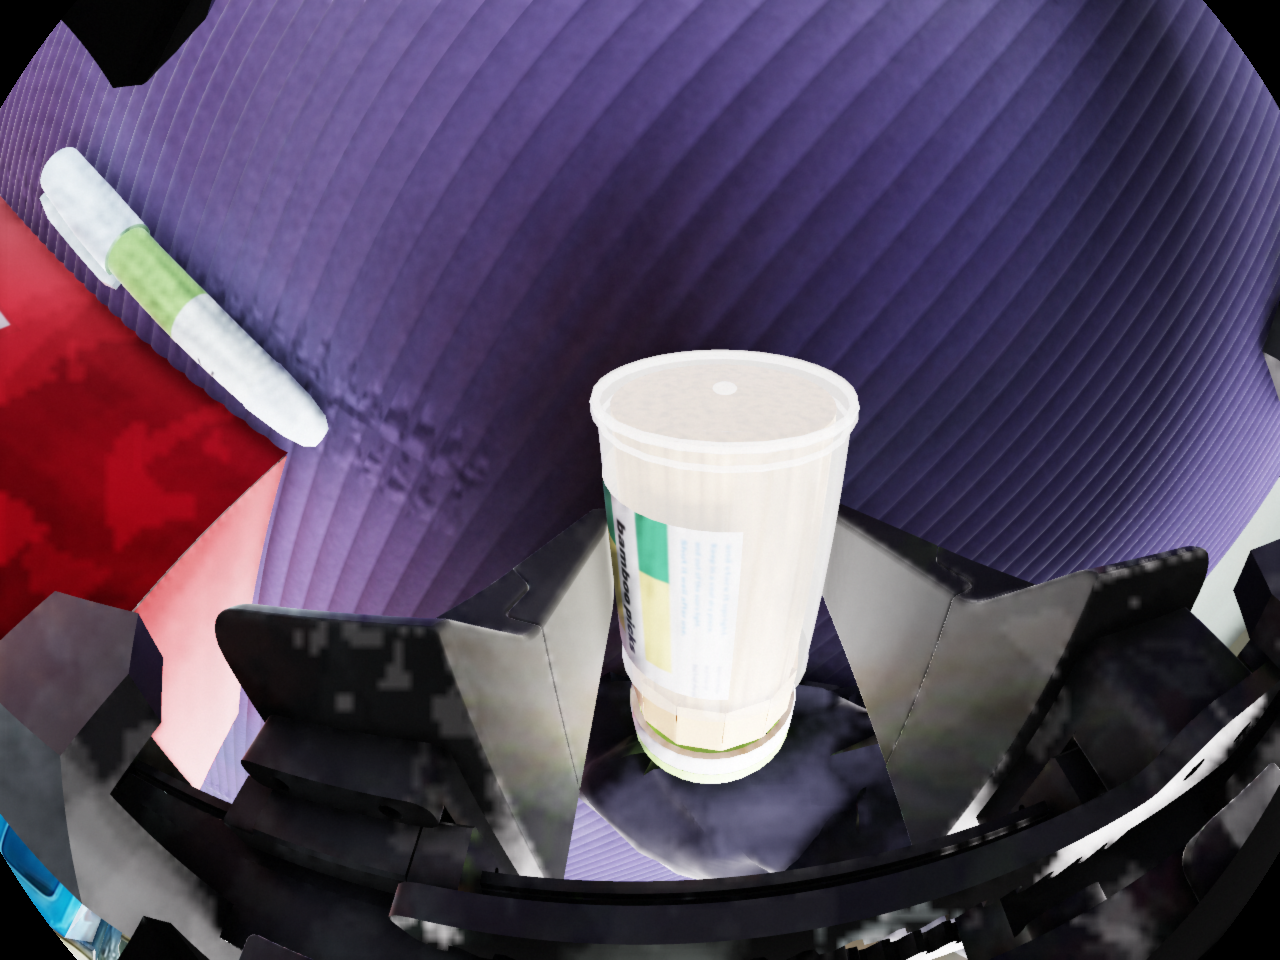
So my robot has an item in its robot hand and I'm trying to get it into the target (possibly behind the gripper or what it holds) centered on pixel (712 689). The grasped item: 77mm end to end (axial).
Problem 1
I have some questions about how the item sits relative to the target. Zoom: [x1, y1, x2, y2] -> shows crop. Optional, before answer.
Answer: [380, 100, 1040, 760]
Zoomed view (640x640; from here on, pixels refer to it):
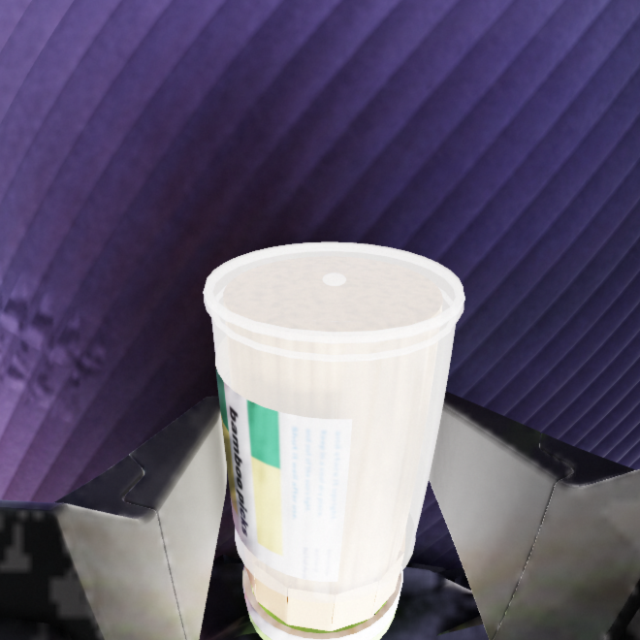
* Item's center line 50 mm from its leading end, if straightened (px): x=323, y=409
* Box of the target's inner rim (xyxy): [250, 519, 394, 632]
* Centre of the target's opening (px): x=322, y=571
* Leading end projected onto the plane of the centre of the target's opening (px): x=322, y=586
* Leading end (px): x=322, y=566
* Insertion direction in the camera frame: [0.09, 0.86, 0.50]
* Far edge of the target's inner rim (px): x=323, y=518
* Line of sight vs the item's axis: 37.2°
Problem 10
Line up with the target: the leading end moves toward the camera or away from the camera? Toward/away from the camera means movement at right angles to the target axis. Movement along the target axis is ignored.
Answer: Away
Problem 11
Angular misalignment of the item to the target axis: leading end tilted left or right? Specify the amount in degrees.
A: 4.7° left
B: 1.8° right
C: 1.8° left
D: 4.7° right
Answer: C
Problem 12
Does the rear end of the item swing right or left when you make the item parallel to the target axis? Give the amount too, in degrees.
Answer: Left, 1.8°
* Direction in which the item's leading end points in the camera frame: [0.06, 0.87, 0.50]
